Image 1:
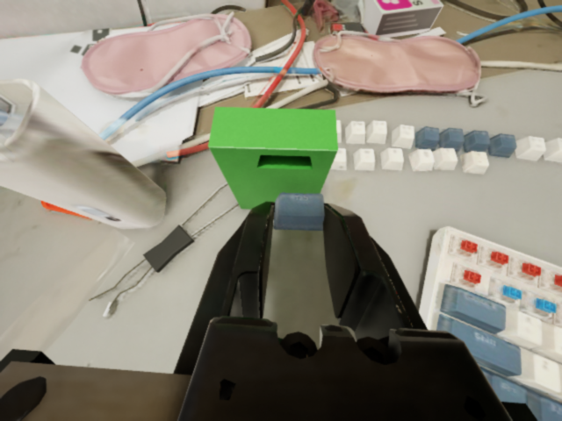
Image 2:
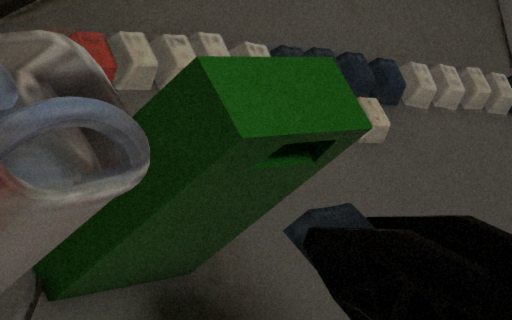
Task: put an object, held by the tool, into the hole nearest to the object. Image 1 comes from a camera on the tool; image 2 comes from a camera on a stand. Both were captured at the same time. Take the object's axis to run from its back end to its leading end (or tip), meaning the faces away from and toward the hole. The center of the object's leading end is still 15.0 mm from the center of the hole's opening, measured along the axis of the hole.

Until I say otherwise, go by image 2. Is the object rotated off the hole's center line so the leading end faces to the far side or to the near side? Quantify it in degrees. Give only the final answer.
6 deg to the far side

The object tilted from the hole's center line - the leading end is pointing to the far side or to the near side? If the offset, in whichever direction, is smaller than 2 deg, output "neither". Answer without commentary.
Far side

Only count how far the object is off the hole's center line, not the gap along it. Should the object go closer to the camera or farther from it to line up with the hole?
Closer

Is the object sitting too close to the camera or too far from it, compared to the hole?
Too far
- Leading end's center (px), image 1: [300, 196]
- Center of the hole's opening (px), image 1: [285, 162]
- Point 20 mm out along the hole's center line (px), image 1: [283, 197]
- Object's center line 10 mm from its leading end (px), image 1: [300, 212]
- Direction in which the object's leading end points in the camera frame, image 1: [0.03, -0.85, 0.53]
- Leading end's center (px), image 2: [319, 214]
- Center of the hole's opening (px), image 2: [297, 153]
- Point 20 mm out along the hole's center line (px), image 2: [332, 215]
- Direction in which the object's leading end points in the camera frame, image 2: [-0.59, -0.71, 0.38]
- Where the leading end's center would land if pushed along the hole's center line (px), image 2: [294, 169]
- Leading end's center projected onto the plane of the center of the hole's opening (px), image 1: [300, 172]

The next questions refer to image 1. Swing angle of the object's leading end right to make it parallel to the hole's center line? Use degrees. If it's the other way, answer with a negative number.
1

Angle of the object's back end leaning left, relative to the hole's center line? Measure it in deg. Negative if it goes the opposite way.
-1
